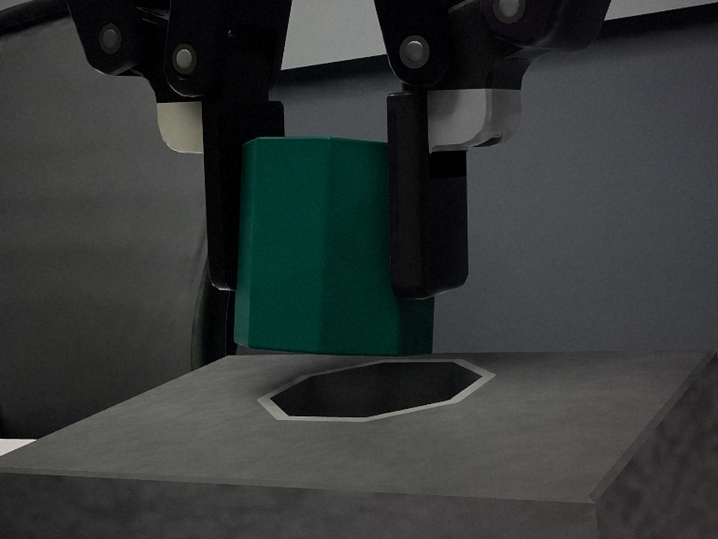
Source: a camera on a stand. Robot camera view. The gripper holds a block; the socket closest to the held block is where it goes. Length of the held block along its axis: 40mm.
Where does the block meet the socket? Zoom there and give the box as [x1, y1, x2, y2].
[180, 109, 610, 539]
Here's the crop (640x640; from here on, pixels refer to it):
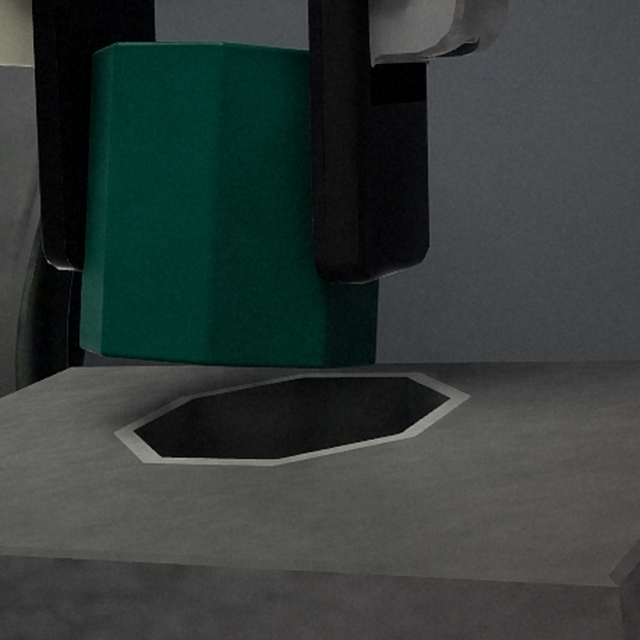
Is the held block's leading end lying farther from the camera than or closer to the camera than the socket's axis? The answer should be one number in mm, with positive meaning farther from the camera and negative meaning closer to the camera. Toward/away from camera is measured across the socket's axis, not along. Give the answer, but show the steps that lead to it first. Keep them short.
Leading end at x=226, y=357, socket at x=290, y=414
Gap along the axis ≈ 7.2 mm
Pushed straight in, it lands at x=233, y=409
Its miss has a component of 13.1 px farther from the camera
Scale that way ≈ 1.79 px/mm
Offset = 13.1 / 1.79 = 7.3 mm
So: 7.3
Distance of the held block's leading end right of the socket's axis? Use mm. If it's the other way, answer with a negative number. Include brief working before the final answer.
Leading end at x=226, y=357, socket at x=290, y=414
Gap along the axis ≈ 7.2 mm
Pushed straight in, it lands at x=233, y=409
Its miss has a component of 56.5 px left
Scale that way ≈ 7.58 px/mm
Offset = 56.5 / 7.58 = 7.5 mm
So: -7.5
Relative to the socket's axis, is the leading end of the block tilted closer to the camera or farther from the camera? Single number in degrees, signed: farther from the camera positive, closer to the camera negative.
-8
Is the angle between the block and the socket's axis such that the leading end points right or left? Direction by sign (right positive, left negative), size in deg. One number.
-10
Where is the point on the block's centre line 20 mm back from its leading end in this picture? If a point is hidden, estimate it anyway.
x=234, y=207
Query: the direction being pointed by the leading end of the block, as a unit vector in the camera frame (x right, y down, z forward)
[-0.05, 1.00, -0.01]
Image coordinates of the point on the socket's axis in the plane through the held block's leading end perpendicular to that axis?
x=283, y=361
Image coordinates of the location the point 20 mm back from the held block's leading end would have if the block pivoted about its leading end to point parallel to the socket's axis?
x=206, y=209
